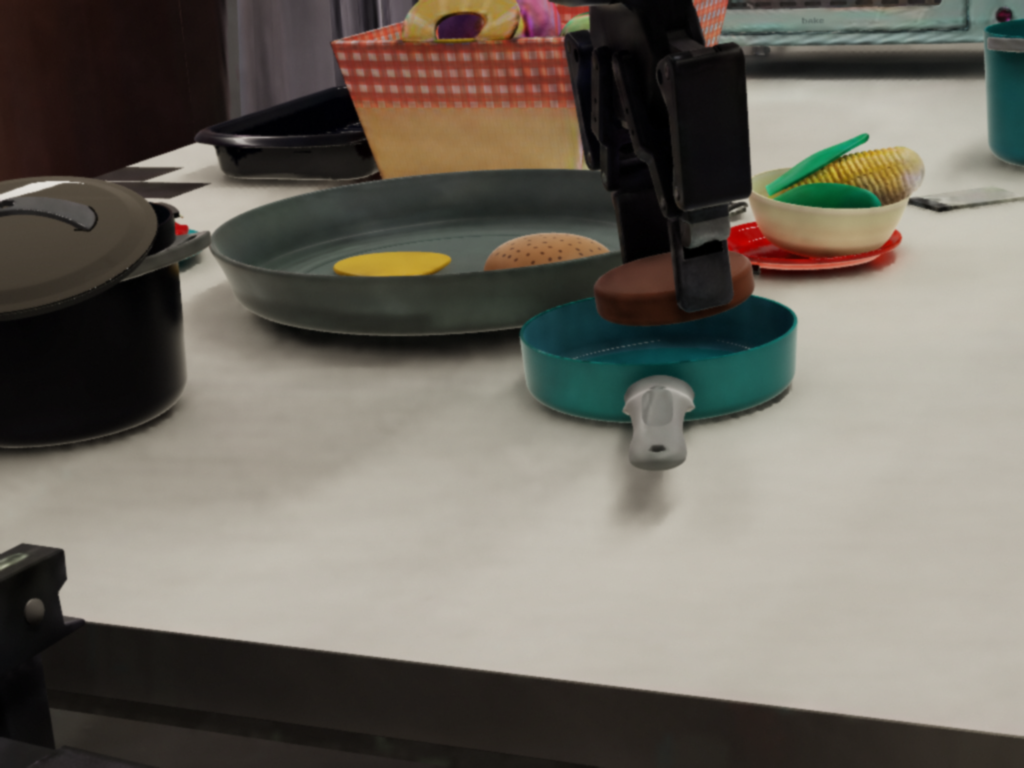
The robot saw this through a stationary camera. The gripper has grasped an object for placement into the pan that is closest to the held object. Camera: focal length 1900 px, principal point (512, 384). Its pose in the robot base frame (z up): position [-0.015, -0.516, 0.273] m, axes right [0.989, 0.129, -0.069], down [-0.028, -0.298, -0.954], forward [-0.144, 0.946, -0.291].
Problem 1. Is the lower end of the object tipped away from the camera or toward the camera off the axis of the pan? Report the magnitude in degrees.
1 degree away
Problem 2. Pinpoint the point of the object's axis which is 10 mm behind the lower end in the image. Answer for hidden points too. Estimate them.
(672, 279)
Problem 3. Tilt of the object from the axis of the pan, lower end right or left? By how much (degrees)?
6 degrees right
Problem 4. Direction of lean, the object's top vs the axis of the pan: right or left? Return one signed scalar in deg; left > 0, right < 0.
6
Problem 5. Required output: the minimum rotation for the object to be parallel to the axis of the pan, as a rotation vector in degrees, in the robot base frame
[-2, 6, 0]
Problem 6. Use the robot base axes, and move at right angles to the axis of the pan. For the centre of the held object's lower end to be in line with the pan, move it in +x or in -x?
-x
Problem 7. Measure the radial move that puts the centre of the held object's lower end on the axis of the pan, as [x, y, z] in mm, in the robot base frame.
[-7.8, -2.3, 0.0]
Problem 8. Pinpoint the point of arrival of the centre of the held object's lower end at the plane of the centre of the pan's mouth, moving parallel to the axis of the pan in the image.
(676, 322)
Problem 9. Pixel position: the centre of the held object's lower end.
(676, 302)
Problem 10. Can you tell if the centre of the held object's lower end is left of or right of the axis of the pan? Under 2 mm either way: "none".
right
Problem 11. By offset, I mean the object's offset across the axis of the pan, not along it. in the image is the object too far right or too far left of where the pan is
too far right
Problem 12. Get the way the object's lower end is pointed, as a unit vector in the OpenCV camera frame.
[0.17, 0.94, 0.30]
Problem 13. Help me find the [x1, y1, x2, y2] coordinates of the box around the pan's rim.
[523, 290, 793, 363]
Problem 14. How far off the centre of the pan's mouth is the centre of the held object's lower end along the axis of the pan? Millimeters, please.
8.5 mm
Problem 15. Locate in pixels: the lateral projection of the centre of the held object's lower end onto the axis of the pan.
(656, 304)
